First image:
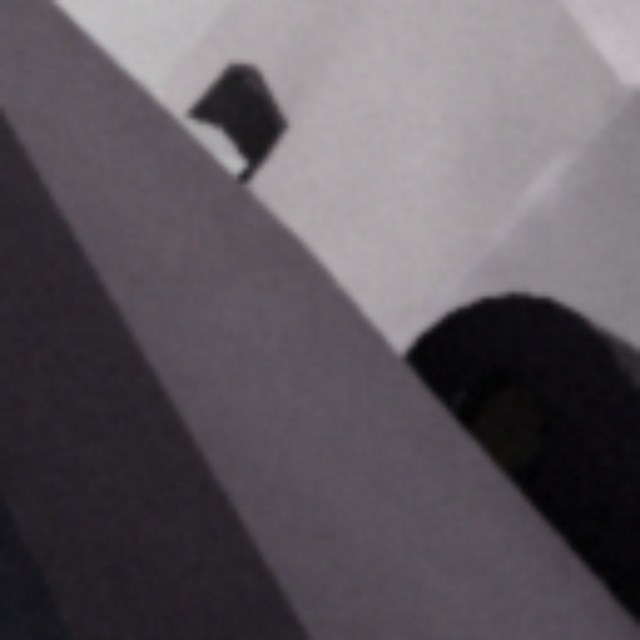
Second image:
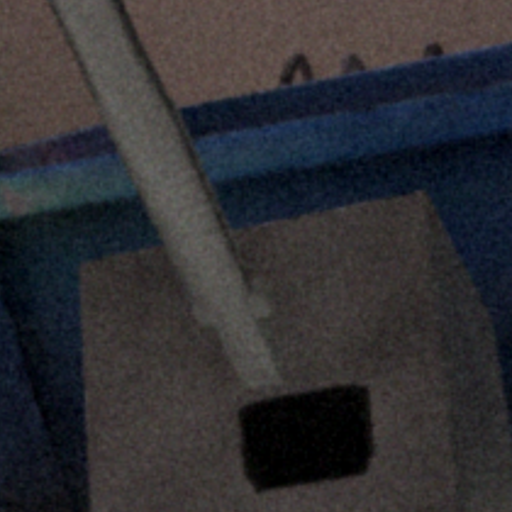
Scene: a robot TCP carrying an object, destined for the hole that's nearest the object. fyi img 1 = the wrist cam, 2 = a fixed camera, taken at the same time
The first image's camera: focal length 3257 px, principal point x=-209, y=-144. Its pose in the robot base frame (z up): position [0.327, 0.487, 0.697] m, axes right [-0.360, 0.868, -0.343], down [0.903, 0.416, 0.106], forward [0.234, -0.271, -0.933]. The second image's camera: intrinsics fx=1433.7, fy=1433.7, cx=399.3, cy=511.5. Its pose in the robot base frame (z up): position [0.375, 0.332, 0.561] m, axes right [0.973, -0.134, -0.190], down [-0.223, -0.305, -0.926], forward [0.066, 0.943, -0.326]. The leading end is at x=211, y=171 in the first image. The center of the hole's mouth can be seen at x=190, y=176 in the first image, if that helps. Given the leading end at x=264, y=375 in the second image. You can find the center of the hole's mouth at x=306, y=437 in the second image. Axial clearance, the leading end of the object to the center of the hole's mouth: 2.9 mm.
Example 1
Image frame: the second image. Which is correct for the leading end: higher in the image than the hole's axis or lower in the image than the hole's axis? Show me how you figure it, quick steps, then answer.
Leading end at x=264, y=375, hole at x=306, y=437
Gap along the axis ≈ 2.9 mm
Pushed straight in, it lands at x=274, y=385
Its miss has a component of 54.8 px up in the image
Scale that way ≈ 9.85 px/mm
Offset = 54.8 / 9.85 = 5.6 mm
So: higher
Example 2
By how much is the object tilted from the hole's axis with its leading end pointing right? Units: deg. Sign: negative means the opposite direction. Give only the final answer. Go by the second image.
1
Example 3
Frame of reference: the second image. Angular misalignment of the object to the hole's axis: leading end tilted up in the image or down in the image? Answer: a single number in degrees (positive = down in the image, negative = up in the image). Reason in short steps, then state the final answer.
Leading end at x=264, y=375
30 mm back along its center line: x=149, y=124
If it were straight, that would be at x=133, y=251
The difference has a component of 141.1 px up in the image
At about 11.79 px/mm, that's 141.1 / 11.79 = 12.0 mm
Its tail end leans asin(12.0 / 30) = 24° that way, so its leading end points down in the image
So: 24
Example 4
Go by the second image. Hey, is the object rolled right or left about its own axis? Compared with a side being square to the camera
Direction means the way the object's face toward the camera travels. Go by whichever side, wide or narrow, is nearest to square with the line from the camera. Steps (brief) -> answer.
Across its leading end, its midline runs from x=245, y=378 to x=283, y=373
Square to the camera, that would run from x=246, y=384 to x=282, y=367
So it's rolled about 23° left
So: left
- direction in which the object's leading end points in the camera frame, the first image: [0.68, 0.26, 0.69]
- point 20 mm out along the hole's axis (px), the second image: x=232, y=371
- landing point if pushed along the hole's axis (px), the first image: x=251, y=196
